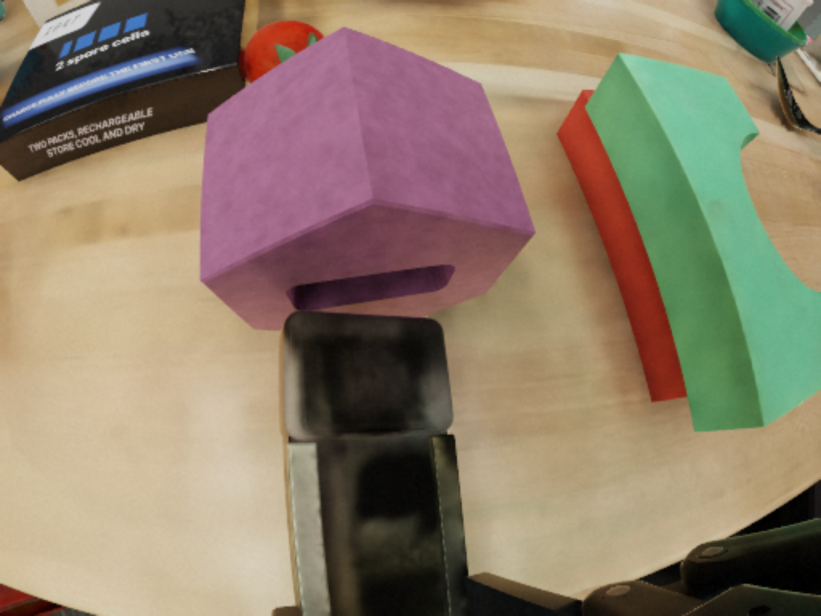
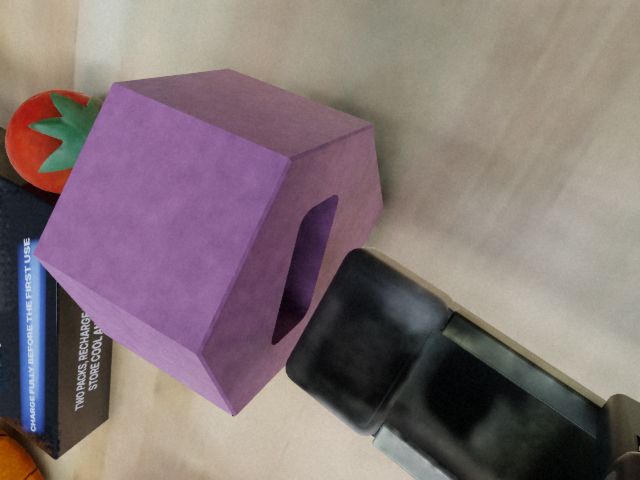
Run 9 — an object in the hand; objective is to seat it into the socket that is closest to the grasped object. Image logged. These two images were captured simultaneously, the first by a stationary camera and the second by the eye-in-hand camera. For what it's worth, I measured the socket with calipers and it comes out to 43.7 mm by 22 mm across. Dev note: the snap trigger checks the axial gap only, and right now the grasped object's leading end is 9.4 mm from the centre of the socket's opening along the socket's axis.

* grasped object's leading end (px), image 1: (361, 321)
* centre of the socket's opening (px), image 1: (371, 289)
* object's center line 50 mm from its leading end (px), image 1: (376, 527)
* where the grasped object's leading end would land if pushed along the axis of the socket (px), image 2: (294, 289)
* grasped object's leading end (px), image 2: (324, 304)
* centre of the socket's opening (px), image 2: (304, 271)
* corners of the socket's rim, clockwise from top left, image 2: (301, 214), (341, 190), (307, 315), (269, 351)
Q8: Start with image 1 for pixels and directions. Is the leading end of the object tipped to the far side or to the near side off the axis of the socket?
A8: far side
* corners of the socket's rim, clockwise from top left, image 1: (282, 287), (459, 261), (444, 290), (297, 312)
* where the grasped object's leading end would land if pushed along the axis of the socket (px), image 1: (356, 286)
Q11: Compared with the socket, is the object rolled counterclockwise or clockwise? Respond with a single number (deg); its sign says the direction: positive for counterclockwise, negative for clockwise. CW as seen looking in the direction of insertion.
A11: -19
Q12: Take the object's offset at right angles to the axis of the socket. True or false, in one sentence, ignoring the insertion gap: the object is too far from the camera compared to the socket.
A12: False, it is not too far from the camera.
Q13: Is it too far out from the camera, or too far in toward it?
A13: Too far in toward the camera, 4.0 mm.
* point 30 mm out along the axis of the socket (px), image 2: (403, 321)
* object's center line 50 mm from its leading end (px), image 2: (491, 425)
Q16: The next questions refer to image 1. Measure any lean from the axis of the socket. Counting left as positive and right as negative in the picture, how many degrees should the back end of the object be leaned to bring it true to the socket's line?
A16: -6°
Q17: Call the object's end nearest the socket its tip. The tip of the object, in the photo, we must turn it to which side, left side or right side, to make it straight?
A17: left
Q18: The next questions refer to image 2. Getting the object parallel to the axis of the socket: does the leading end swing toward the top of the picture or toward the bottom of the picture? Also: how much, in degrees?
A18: down, 8°
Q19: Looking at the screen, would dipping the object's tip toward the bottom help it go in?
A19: Yes
